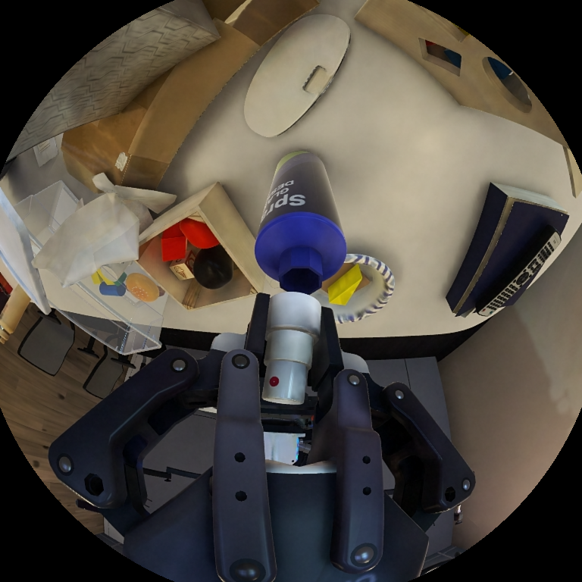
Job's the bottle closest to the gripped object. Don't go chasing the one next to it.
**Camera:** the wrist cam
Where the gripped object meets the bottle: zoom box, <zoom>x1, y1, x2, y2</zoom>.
<zoom>190, 230, 410, 450</zoom>
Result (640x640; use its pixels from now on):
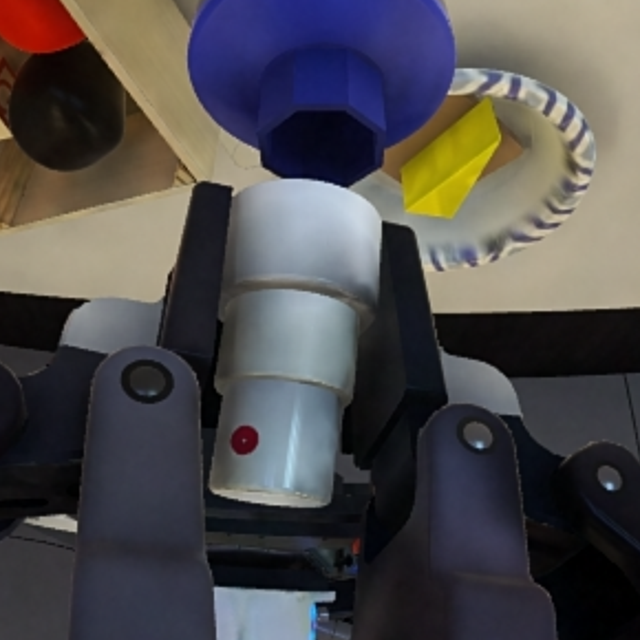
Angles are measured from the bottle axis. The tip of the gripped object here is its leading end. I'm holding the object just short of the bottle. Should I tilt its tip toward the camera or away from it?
Away from the camera.
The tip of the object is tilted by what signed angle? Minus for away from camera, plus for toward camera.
+4.8°
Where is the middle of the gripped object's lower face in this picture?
(303, 223)
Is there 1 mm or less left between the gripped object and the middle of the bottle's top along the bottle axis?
no
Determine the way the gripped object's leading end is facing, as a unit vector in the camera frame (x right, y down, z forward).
[0.10, -0.81, 0.58]
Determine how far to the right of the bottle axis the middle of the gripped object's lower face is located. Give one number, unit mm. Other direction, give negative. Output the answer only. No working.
-3.0
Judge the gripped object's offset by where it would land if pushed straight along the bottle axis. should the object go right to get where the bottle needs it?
yes
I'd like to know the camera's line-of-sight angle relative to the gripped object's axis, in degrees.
59.0
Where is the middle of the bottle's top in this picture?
(322, 150)
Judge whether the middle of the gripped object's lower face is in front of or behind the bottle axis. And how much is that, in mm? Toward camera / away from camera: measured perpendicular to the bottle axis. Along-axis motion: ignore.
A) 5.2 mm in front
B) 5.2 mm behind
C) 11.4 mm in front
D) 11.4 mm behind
D
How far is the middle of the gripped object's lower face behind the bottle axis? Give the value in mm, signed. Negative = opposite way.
11.4
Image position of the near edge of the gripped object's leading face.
(302, 176)
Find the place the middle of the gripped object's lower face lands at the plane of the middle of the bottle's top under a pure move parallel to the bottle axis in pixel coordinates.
(303, 192)
